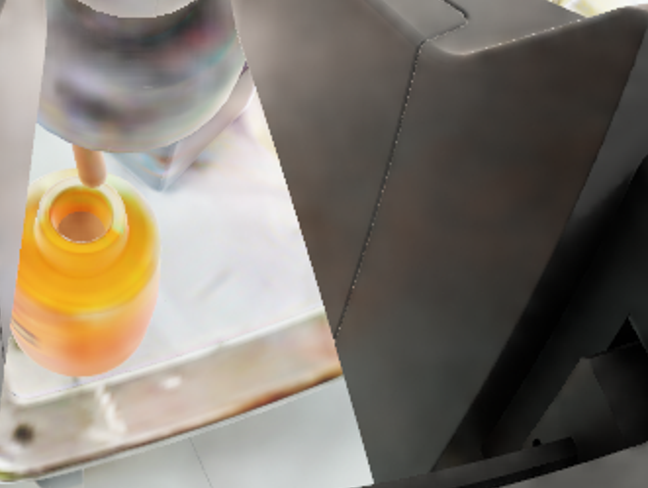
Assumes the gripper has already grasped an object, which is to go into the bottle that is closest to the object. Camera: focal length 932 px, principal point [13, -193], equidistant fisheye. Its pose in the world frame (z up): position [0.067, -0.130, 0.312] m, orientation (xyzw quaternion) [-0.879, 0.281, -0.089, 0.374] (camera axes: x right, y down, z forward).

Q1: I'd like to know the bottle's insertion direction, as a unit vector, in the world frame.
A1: [0.00, 0.00, -1.00]
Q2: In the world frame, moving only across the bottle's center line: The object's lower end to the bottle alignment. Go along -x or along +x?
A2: -x
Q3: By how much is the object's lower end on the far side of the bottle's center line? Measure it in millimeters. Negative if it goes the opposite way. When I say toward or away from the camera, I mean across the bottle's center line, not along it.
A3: 7.5
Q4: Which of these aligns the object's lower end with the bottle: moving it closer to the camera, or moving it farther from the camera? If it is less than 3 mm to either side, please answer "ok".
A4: closer
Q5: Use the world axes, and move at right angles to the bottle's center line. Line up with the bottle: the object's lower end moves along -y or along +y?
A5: -y
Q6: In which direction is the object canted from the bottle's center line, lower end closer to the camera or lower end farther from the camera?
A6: farther
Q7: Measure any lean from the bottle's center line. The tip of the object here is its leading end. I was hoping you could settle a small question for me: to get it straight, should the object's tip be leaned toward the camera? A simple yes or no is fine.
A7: Yes
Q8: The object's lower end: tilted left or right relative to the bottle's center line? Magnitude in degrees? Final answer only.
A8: left, 1.0°
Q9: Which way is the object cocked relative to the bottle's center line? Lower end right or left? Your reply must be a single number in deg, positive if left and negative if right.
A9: 1.0
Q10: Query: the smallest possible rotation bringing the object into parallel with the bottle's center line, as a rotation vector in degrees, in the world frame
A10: [-7, 4, 0]
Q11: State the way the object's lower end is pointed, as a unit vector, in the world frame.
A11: [0.07, 0.12, -0.99]
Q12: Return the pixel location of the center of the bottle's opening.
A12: [81, 213]
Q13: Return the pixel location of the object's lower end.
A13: [92, 175]
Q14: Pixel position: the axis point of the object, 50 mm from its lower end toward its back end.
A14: [101, 108]
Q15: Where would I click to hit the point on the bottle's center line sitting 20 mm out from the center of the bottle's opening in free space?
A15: [82, 182]
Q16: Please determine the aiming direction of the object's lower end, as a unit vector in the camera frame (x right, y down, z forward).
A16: [0.05, 0.60, 0.80]
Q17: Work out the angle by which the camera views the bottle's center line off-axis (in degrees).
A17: 20.1°
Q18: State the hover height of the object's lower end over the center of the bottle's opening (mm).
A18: 6.3 mm
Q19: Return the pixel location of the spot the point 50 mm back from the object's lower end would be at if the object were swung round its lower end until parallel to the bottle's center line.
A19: [97, 75]
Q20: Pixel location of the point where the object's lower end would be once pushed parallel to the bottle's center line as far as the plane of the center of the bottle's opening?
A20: [92, 184]
